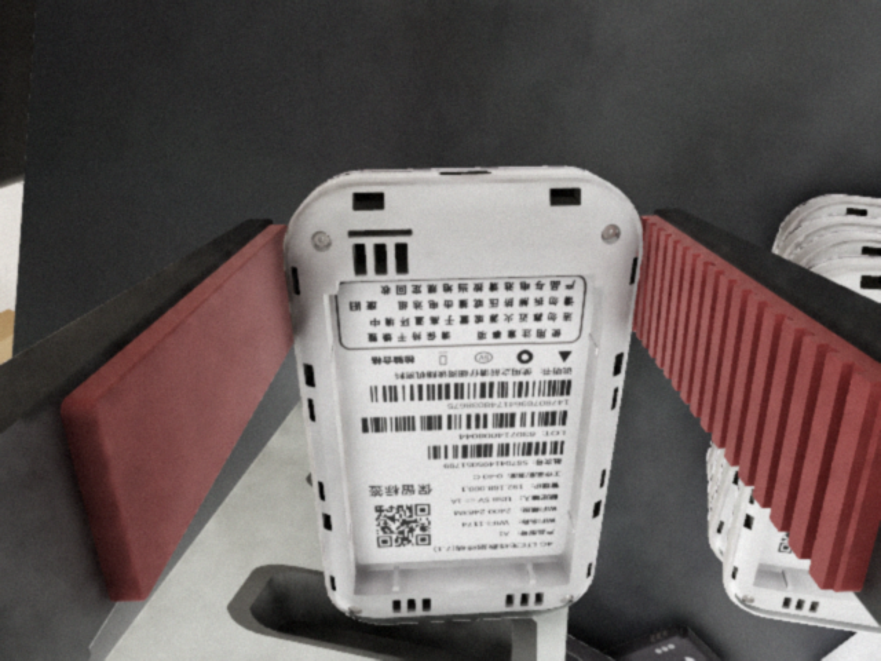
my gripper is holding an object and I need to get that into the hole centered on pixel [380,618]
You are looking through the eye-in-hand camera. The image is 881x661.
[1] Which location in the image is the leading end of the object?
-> (459, 606)

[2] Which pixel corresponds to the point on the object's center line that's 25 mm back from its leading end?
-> (460, 533)

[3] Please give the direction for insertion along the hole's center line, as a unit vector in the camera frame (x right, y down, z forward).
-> [0.00, 0.89, 0.46]

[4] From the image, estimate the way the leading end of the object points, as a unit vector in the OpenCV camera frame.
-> [0.01, 0.88, 0.48]

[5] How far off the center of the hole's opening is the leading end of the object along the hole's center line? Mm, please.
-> 2.9 mm

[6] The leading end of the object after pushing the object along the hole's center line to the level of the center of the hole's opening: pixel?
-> (459, 614)

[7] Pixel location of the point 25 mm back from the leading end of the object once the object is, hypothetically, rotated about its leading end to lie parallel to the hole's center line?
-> (461, 531)

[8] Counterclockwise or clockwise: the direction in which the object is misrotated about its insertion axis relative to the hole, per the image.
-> counterclockwise

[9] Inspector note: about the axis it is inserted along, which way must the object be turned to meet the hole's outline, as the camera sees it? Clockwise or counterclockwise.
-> clockwise

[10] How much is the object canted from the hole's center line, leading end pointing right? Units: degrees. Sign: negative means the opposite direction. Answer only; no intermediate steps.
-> 1

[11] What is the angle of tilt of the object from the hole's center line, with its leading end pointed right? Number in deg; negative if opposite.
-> 1

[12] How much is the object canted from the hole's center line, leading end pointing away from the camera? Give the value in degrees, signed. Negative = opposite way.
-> 1

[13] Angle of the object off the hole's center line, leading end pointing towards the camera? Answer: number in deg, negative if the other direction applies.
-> -1

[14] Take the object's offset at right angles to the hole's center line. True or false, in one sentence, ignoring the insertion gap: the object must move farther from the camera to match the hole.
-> False, it must not move farther from the camera.

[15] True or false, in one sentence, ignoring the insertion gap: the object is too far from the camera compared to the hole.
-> True, it is too far from the camera.
